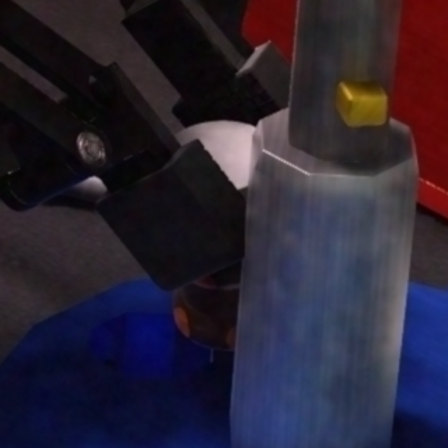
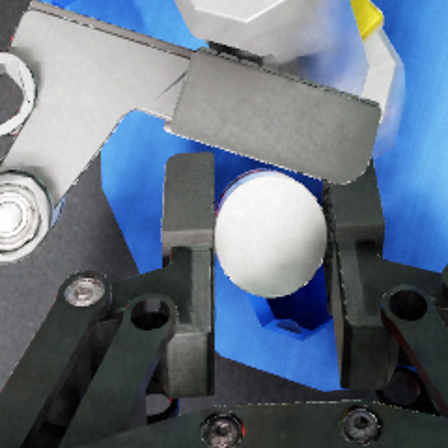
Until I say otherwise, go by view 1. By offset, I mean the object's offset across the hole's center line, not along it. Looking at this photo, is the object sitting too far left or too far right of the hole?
It's sitting too far right.
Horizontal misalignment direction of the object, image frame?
right
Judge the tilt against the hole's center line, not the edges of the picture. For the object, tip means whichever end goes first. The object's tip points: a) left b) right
b
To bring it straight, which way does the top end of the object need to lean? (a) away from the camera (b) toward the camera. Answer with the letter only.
a
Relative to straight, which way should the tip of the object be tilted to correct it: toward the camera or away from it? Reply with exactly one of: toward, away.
toward
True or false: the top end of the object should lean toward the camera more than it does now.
False
